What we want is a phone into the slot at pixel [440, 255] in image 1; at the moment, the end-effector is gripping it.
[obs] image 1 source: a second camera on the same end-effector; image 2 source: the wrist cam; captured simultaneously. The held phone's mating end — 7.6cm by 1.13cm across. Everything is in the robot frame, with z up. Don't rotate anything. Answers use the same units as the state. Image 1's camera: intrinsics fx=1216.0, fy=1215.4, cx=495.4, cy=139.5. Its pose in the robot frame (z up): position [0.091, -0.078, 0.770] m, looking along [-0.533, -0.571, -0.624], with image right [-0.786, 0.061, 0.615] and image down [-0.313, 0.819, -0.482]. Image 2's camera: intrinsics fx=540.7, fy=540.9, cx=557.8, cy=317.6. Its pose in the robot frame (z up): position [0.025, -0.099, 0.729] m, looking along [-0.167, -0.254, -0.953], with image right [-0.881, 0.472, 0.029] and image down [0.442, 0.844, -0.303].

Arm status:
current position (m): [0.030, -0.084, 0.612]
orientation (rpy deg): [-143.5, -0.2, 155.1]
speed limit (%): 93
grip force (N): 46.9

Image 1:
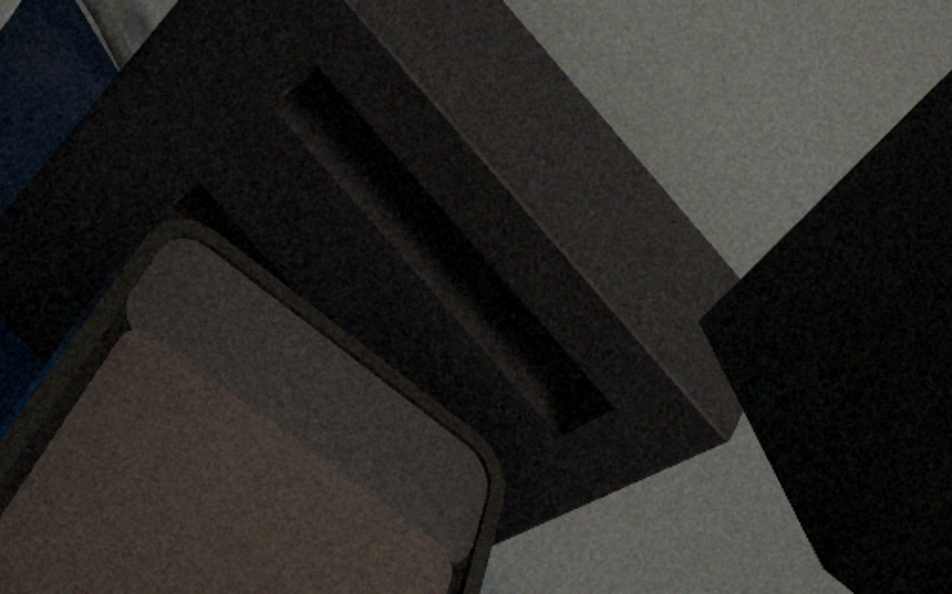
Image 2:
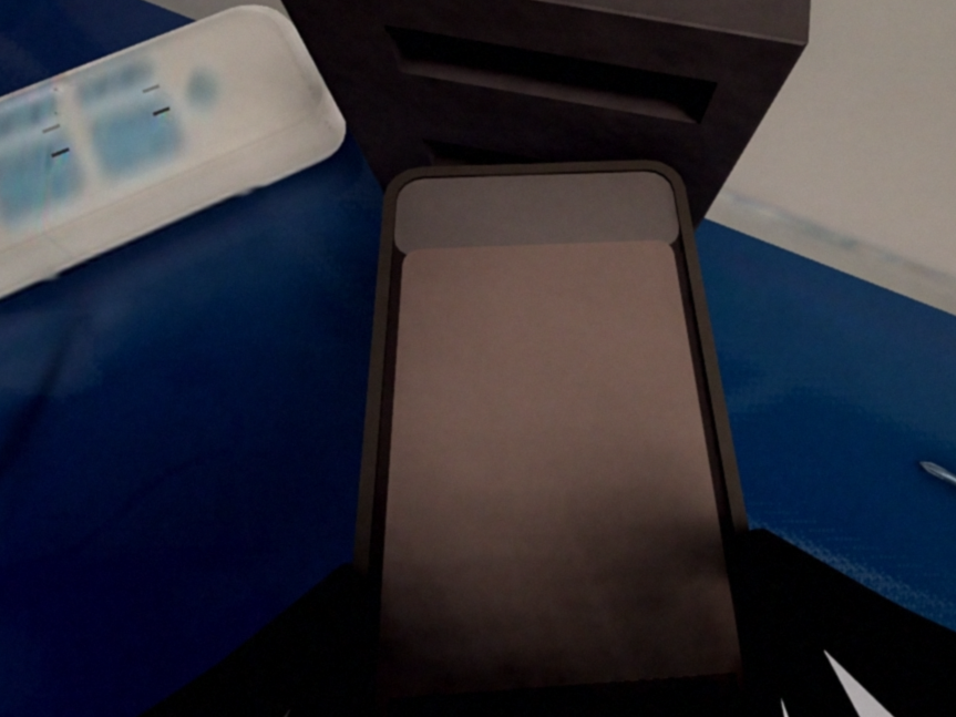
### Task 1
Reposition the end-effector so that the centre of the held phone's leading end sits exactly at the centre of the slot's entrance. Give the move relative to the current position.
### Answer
[-0.011, -0.014, 0.017]
